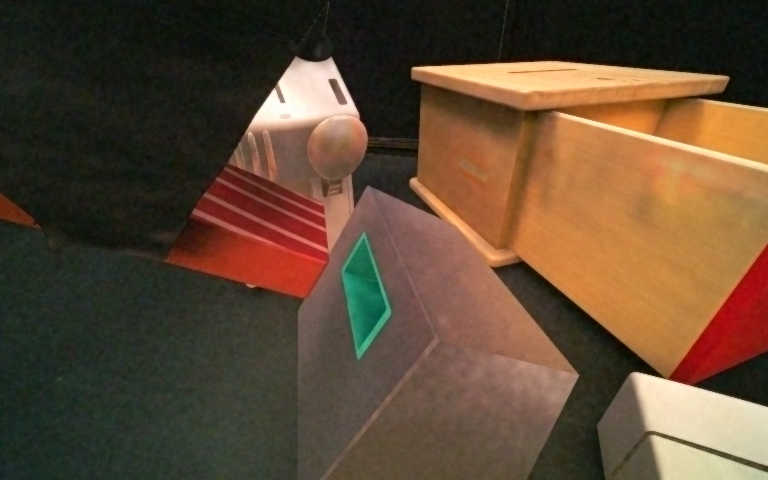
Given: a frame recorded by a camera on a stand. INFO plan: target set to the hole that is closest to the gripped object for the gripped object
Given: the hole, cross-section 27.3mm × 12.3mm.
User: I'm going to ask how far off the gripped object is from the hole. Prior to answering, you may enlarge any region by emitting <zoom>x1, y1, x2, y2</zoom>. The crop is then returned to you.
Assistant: <zoom>160, 130, 510, 480</zoom>
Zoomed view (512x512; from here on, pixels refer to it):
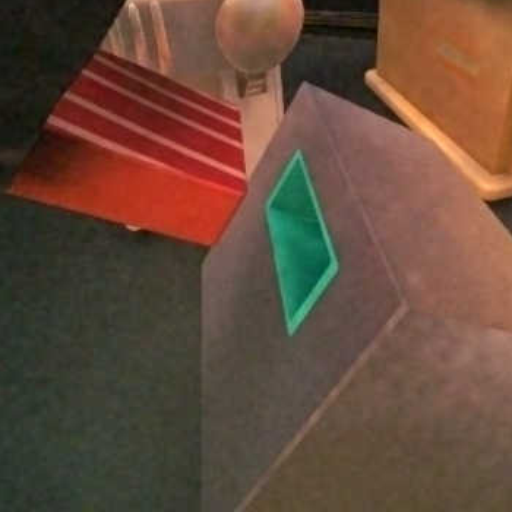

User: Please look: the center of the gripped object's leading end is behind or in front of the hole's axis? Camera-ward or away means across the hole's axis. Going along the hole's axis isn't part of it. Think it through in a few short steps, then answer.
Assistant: Leading end at (230, 170), hole at (294, 230)
Gap along the axis ≈ 13.1 mm
Pushed straight in, it lands at (303, 194)
Its miss has a component of 2.7 px away from the viewer
Scale that way ≈ 2.48 px/mm
Offset = 2.7 / 2.48 = 1.1 mm
So: Behind

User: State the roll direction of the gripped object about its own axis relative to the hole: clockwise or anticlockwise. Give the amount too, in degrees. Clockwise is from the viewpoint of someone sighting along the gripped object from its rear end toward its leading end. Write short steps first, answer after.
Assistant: Across its leading end, its midline runs from (216, 194) to (244, 144)
Matched to the hole, that would run from (216, 195) to (244, 143)
So it's rolled about 2° clockwise
So: Clockwise, 2°

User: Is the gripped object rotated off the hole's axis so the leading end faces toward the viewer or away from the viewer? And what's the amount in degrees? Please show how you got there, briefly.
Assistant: If it were straight, the gripped object would be seen about 75° from end-on
It's seen about 75° from end-on
Its rear end leans 75 - 75 = 0°
So: 0°

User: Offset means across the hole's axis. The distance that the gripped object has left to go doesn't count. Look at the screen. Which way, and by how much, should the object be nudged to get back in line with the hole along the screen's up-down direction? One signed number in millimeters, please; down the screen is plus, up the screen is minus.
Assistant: +6.0 mm

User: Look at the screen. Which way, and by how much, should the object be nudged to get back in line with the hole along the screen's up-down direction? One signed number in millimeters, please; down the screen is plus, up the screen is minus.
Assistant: +6.0 mm

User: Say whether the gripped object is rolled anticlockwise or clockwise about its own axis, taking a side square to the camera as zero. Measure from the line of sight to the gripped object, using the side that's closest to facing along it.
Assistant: Clockwise

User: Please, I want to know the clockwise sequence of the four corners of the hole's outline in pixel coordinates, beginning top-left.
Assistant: (298, 157), (332, 261), (290, 322), (268, 207)

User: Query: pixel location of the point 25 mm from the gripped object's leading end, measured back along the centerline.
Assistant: (54, 109)

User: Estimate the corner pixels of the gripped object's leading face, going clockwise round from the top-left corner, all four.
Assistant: (240, 105), (250, 195), (217, 250), (215, 151)

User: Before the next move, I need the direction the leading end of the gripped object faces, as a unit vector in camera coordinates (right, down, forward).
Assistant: [0.84, 0.33, 0.43]
